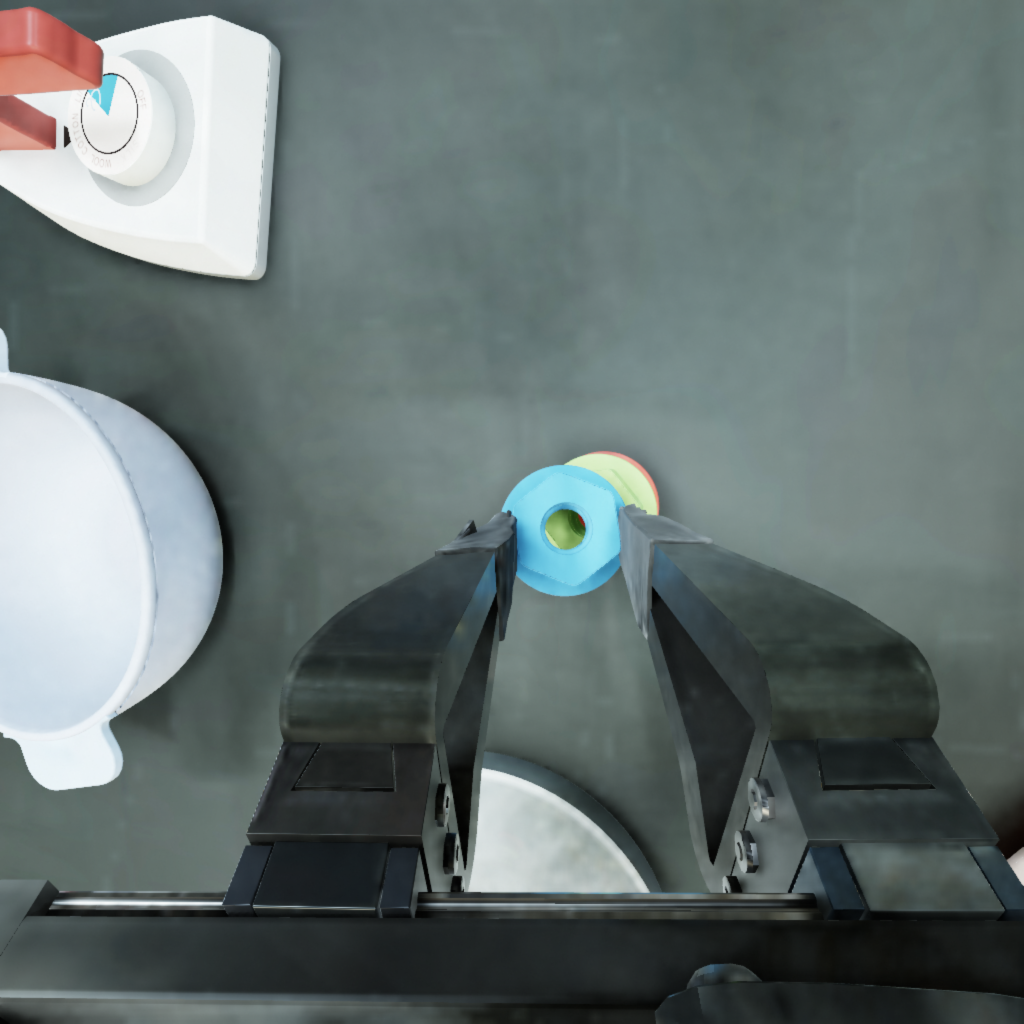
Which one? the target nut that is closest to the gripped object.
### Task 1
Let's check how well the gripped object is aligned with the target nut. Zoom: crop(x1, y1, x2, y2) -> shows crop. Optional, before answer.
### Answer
crop(440, 360, 710, 630)
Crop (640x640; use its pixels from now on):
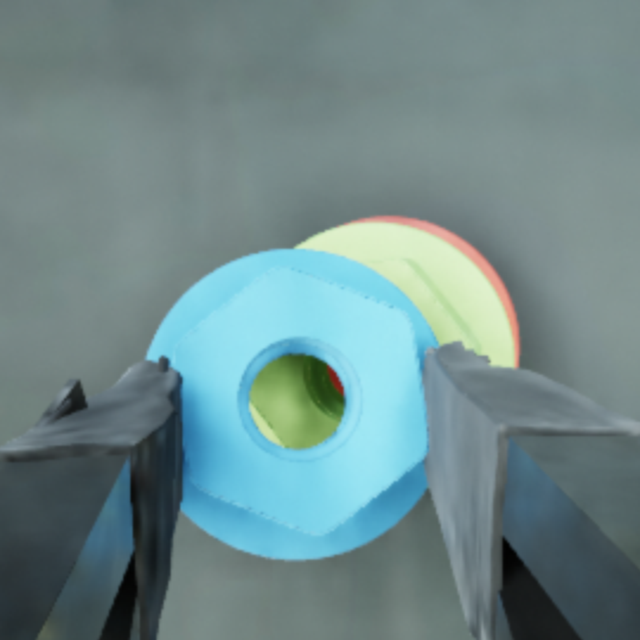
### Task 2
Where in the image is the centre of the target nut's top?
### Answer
(356, 372)
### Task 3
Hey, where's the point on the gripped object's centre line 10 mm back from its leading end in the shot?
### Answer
(298, 400)
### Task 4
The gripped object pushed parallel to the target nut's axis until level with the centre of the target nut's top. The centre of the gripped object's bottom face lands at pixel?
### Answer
(311, 393)
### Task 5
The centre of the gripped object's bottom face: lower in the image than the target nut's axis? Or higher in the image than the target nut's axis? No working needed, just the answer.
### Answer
lower
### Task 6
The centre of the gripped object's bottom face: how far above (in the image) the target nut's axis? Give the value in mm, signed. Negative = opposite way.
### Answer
-3
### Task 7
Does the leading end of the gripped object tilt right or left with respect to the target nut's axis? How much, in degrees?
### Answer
15° left
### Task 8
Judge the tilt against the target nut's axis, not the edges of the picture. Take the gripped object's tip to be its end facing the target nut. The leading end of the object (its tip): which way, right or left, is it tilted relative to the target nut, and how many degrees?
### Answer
Left, 15°
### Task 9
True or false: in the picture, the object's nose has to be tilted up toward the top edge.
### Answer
True
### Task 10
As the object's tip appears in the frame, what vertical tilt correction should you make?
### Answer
Tip tilted up
